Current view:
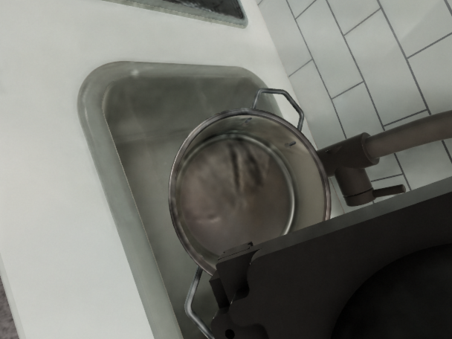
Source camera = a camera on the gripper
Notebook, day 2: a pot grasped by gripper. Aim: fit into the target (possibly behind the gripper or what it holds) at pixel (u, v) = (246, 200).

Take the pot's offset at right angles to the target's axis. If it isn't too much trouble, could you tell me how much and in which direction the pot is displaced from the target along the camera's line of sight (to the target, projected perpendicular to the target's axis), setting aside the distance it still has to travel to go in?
25.1 mm toward the camera
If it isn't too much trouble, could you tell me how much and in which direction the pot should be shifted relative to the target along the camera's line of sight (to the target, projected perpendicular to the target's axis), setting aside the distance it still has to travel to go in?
25.1 mm away from the camera
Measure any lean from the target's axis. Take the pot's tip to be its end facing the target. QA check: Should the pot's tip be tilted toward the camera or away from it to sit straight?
The tip should be tilted 16° toward the camera.
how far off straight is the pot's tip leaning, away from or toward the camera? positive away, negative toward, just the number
+16°
